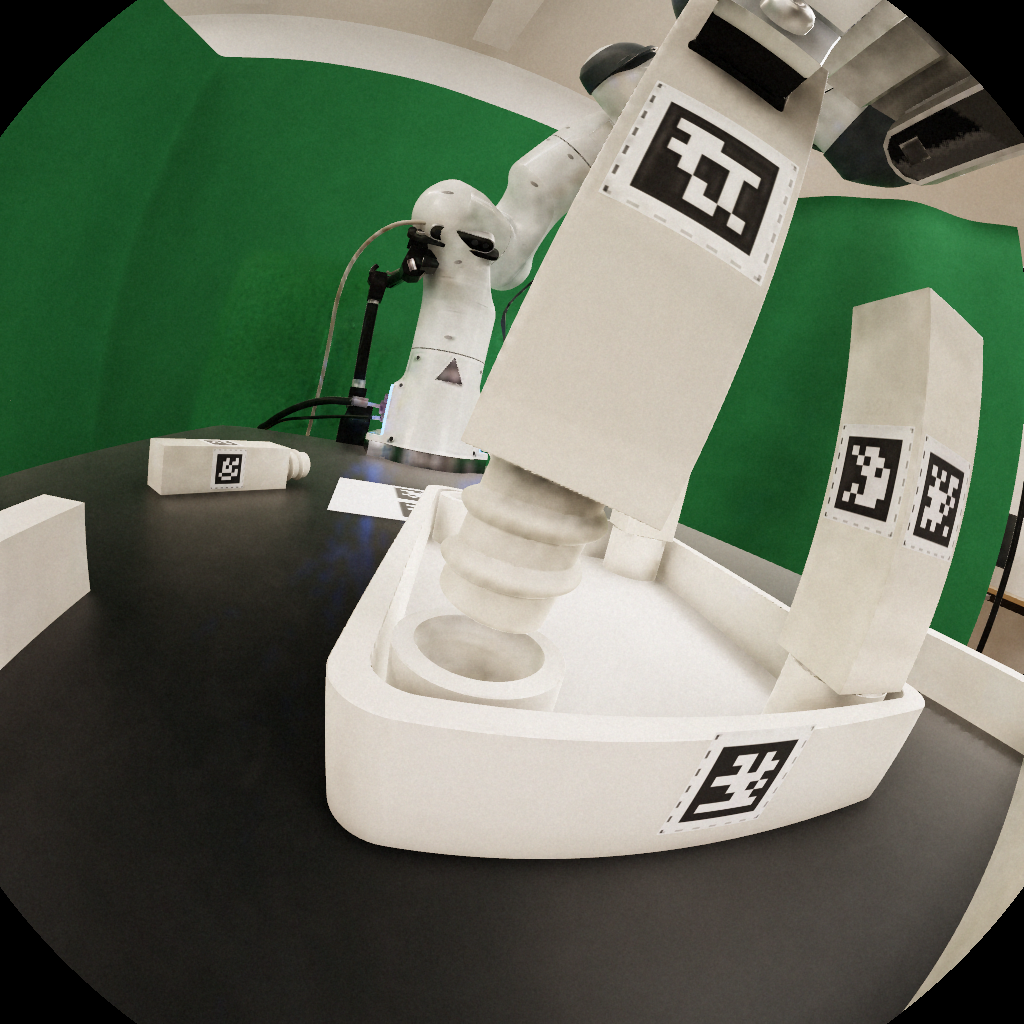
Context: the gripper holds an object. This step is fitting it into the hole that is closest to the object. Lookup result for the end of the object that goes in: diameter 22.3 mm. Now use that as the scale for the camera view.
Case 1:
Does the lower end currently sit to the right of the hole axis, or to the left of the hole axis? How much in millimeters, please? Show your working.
Lower end at (490, 602), hole at (480, 644)
Gap along the axis ≈ 8.9 mm
Pushed straight in, it lands at (481, 645)
Its miss has a component of 0.6 px to the right
Scale that way ≈ 5.42 px/mm
Offset = 0.6 / 5.42 = 0.1 mm
Answer: Right, 0.1 mm
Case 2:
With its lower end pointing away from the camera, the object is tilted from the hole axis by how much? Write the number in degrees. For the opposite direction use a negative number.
+3
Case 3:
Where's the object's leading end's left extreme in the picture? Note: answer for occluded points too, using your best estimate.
(438, 579)
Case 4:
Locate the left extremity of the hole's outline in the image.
(416, 629)
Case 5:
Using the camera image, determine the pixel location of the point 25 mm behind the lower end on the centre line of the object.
(551, 474)
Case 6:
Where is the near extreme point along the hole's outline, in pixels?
(473, 678)
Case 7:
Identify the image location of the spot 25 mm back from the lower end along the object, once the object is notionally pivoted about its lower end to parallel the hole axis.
(521, 463)
